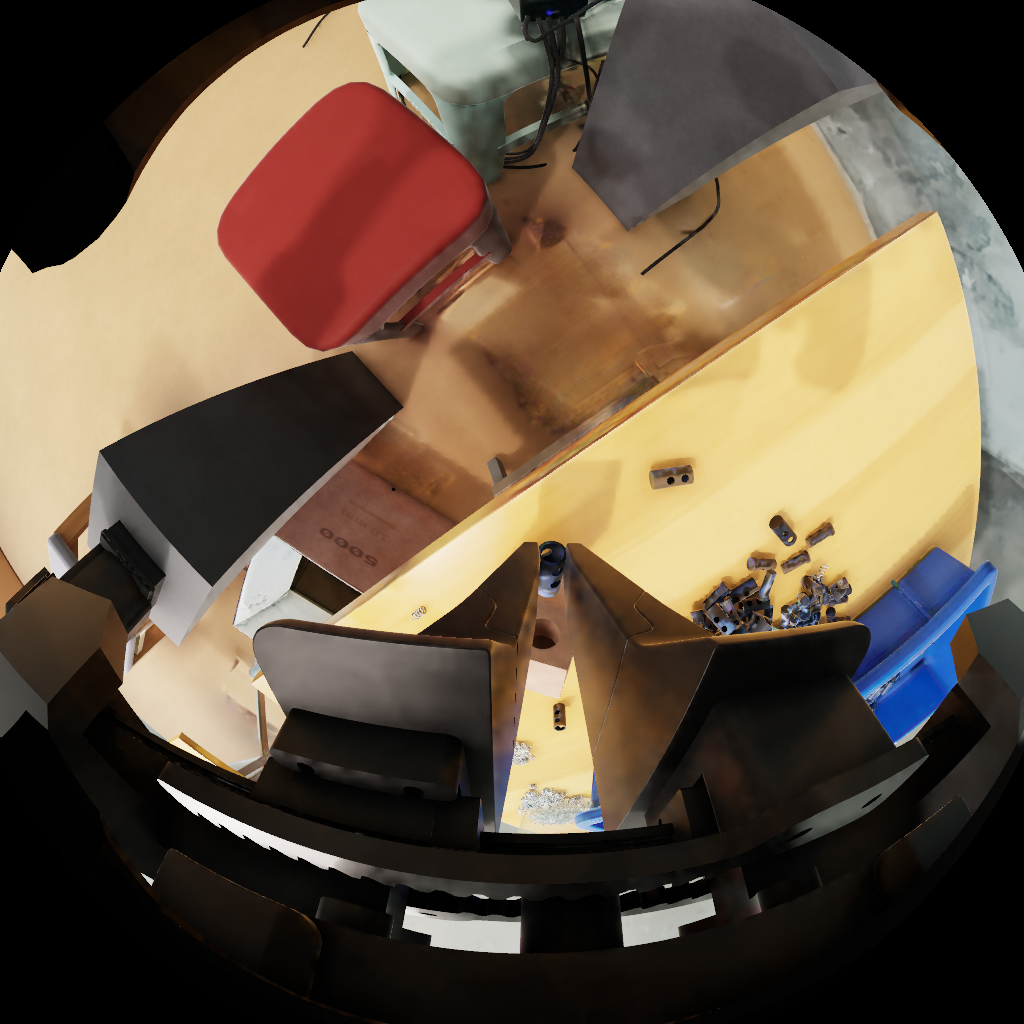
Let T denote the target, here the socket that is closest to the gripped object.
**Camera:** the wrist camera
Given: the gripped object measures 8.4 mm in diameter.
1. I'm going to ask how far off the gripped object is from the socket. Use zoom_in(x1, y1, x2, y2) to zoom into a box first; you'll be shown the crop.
zoom_in(460, 500, 630, 670)
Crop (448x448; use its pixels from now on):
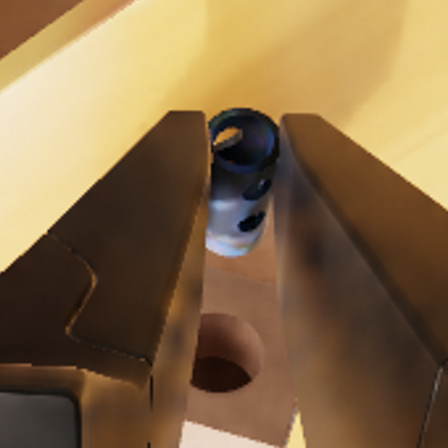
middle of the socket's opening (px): [216, 351]
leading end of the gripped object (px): [230, 227]
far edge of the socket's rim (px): [221, 312]
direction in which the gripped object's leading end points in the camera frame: [0.00, 0.66, 0.75]
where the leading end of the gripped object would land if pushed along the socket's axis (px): [223, 294]
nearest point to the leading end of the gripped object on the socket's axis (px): [224, 287]

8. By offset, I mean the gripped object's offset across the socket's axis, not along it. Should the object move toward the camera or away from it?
toward

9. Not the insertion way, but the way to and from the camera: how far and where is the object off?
8.9 mm too far from the camera

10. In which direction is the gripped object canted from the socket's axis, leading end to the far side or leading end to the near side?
far side

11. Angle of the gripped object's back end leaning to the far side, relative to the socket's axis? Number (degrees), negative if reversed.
-8

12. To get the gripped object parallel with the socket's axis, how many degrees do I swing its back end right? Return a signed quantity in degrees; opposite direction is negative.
-1
